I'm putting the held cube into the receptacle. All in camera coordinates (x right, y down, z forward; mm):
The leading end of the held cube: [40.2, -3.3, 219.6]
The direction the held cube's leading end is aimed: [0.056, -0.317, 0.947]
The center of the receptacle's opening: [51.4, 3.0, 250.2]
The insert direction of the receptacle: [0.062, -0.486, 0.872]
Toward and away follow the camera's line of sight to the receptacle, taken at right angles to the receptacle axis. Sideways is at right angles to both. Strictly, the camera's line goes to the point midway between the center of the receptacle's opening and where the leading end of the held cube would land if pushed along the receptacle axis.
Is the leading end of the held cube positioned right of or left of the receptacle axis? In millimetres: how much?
3.6 mm left

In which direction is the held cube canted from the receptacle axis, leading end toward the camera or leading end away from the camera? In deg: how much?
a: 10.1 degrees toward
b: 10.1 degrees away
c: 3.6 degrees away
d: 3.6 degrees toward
b

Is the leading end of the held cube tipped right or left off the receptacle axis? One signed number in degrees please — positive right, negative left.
-3.2

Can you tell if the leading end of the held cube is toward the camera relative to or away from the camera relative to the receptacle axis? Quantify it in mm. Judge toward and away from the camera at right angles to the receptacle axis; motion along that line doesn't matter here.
22.3 mm toward
